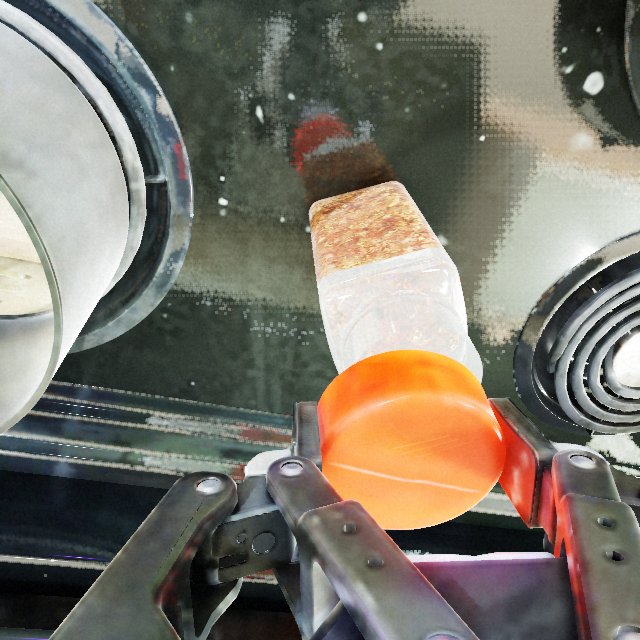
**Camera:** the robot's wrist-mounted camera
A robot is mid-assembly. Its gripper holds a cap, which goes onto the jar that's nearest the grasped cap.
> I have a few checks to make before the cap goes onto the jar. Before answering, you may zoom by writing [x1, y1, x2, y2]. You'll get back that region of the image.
[260, 240, 560, 540]
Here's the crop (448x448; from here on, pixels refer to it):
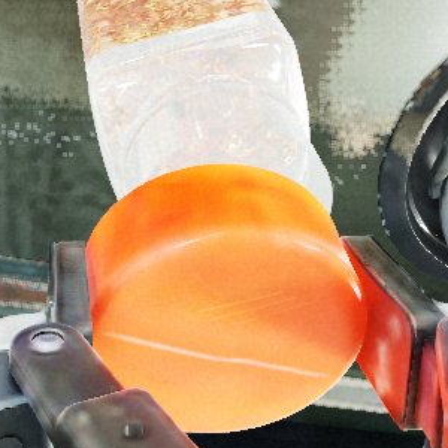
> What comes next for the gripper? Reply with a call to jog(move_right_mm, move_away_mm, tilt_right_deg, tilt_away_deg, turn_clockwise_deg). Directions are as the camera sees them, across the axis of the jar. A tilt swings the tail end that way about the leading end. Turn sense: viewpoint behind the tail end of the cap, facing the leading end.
jog(8.9, 8.7, 1, 1, 0)
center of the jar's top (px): (232, 215)
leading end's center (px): (208, 267)
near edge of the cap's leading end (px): (175, 167)
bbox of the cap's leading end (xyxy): [81, 161, 337, 356]
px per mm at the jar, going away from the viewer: 3.1
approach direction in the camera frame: [-0.06, -0.53, 0.85]
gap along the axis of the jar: 23.8 mm
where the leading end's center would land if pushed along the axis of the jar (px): (189, 199)
